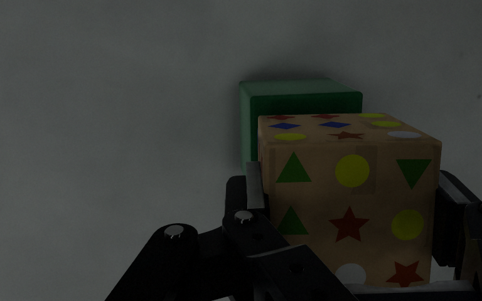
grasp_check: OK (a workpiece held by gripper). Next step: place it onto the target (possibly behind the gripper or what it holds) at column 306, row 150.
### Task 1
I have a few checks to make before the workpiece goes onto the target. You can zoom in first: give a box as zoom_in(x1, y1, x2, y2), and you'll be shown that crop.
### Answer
zoom_in(180, 70, 410, 300)
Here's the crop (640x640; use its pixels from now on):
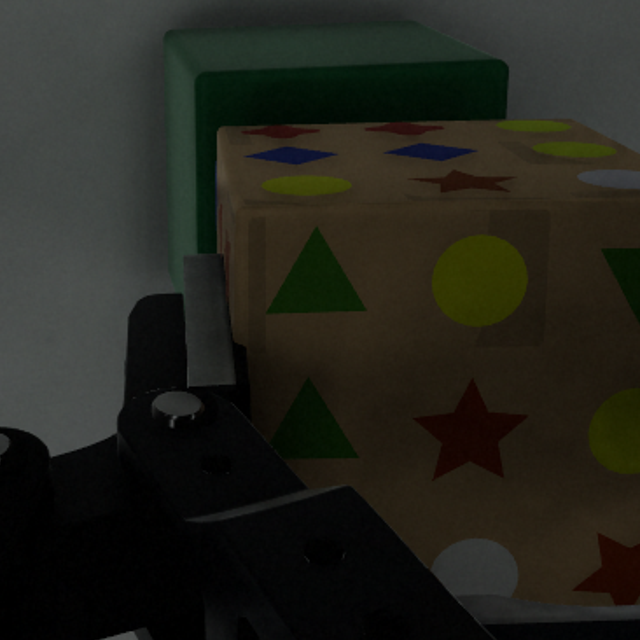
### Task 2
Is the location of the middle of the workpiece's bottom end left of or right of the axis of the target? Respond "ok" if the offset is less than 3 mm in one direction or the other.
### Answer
Right
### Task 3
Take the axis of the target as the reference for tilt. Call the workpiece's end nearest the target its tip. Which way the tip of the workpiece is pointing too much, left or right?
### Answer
It points too much to the right.
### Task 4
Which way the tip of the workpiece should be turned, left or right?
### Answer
It should be turned to the left.
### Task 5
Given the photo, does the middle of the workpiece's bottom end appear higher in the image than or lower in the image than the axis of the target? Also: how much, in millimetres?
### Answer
Lower, 8 mm
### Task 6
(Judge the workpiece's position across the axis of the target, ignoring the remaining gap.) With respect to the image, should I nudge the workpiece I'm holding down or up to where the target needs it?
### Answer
up
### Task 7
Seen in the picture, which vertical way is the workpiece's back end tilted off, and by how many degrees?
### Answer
Up, 3°
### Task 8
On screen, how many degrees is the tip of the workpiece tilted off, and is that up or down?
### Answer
3°, down
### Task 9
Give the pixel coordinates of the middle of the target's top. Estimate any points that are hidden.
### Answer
[353, 222]
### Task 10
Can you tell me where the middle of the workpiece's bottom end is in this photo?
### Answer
[389, 292]
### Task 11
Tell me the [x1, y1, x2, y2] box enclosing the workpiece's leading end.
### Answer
[215, 117, 572, 456]
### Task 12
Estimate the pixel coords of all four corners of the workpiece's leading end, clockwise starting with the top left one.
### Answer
[215, 122], [572, 117], [551, 451], [218, 456]
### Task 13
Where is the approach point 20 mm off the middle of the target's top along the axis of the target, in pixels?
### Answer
[388, 263]
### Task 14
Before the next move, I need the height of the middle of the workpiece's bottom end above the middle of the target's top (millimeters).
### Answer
9 mm
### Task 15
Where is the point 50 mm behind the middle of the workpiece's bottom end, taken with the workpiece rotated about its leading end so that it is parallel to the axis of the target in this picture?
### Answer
[510, 441]
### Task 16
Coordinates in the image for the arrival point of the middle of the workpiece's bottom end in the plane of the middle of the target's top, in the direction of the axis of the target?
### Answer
[372, 272]
